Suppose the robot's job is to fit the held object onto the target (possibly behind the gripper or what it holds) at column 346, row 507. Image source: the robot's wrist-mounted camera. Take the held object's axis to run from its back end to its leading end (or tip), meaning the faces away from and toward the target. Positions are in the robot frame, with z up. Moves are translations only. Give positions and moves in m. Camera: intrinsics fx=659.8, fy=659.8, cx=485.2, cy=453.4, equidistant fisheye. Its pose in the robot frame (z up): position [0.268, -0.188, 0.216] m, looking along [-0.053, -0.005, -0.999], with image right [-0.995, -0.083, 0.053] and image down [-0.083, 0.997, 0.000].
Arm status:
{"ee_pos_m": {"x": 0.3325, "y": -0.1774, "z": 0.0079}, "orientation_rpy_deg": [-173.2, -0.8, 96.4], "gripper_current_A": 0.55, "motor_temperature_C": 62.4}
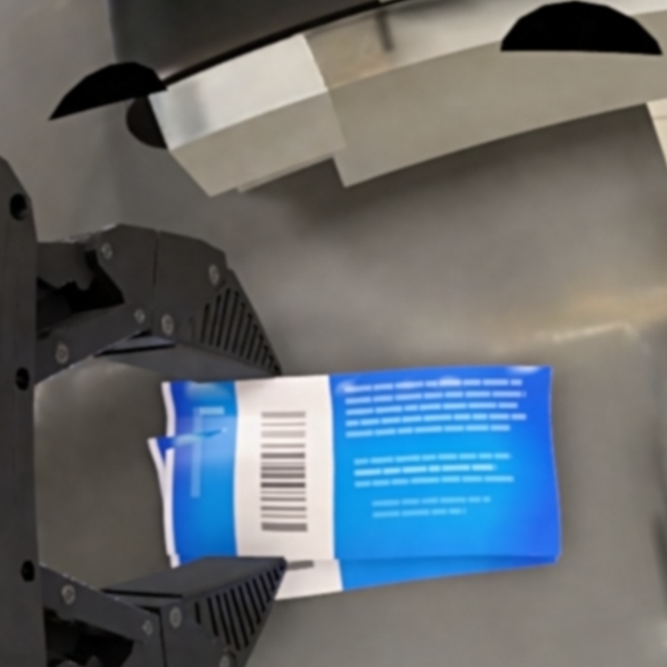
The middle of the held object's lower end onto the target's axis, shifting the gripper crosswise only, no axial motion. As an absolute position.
{"x": 0.3327, "y": -0.1681, "z": 0.0079}
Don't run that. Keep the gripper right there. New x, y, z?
{"x": 0.3325, "y": -0.1774, "z": 0.0079}
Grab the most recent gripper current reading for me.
0.55 A
